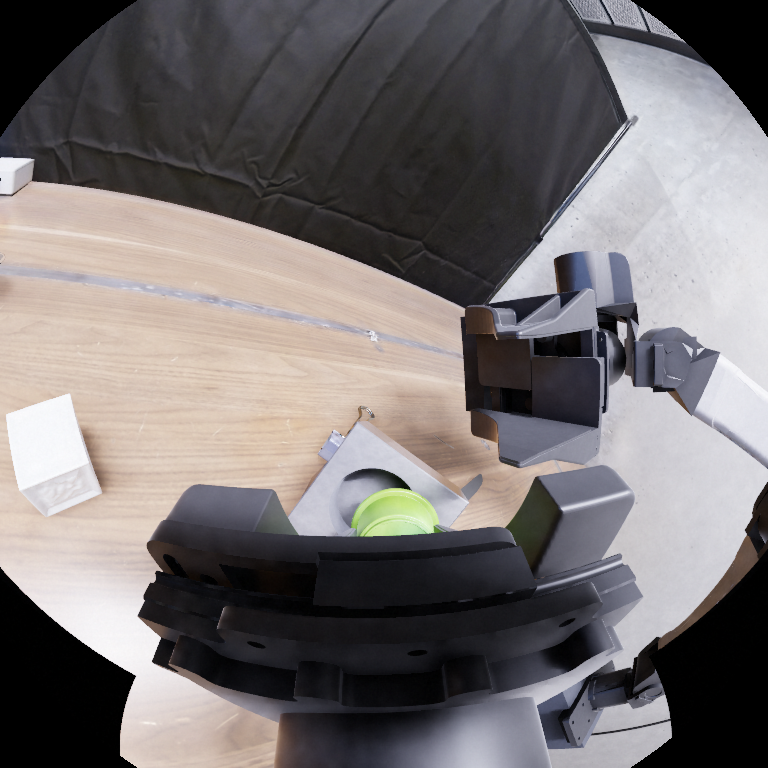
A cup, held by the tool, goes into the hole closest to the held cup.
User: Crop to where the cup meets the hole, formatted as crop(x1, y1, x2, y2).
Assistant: crop(280, 390, 510, 620)
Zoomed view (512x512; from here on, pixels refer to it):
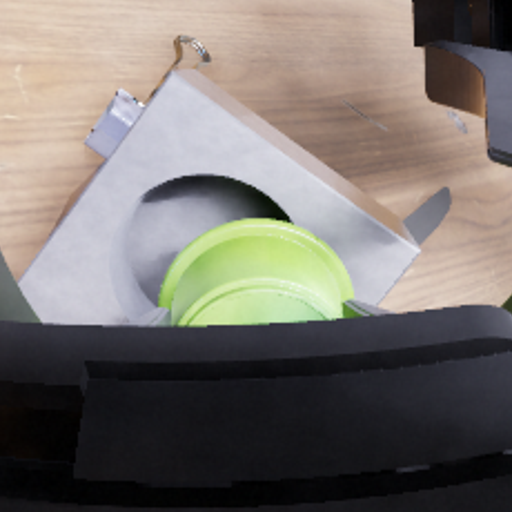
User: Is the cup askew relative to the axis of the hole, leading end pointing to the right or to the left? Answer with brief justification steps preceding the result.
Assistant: Leading end at (256, 310)
10 mm back along its center line: (257, 324)
If it were straight, that would be at (254, 323)
The difference has a component of 3.6 px to the right
At about 4.08 px/mm, that's 3.6 / 4.08 = 0.9 mm
Its rear end leans asin(0.9 / 10) = 5° that way, so its leading end points to the left
Answer: Left
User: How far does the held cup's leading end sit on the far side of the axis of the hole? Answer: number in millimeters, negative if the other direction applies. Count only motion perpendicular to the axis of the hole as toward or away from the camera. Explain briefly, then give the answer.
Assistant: Leading end at (256, 310), hole at (206, 270)
Gap along the axis ≈ 3.0 mm
Pushed straight in, it lands at (257, 306)
Its miss has a component of 20.3 px further from the camera
Scale that way ≈ 3.51 px/mm
Offset = 20.3 / 3.51 = 5.8 mm
Answer: 5.8
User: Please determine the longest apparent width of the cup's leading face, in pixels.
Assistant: 195
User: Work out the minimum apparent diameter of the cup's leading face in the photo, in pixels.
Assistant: 175
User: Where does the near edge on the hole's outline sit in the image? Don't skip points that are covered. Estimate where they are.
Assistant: (233, 178)
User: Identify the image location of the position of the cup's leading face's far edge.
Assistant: (230, 391)
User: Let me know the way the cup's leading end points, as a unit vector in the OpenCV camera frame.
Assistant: [0.00, 0.10, 1.00]
